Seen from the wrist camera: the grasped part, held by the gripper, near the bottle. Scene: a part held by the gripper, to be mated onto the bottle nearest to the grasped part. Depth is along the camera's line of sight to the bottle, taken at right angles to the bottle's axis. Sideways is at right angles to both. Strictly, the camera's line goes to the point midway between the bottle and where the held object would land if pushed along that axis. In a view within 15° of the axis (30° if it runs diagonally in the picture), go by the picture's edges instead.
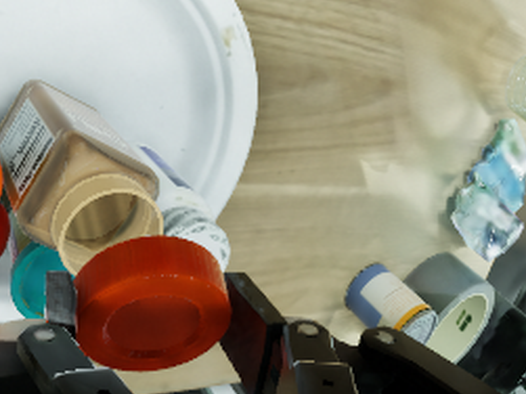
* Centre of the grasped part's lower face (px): [147, 290]
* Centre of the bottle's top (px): [112, 238]
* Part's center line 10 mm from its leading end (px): [152, 317]
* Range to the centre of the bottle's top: 19.2 cm
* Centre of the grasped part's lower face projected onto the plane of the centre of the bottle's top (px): [110, 232]
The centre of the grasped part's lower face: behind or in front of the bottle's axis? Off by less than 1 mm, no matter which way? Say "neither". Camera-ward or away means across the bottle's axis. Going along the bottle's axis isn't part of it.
In front
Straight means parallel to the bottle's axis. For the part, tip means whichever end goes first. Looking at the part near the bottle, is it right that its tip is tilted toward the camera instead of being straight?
Yes
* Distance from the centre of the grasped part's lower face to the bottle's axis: 2 mm
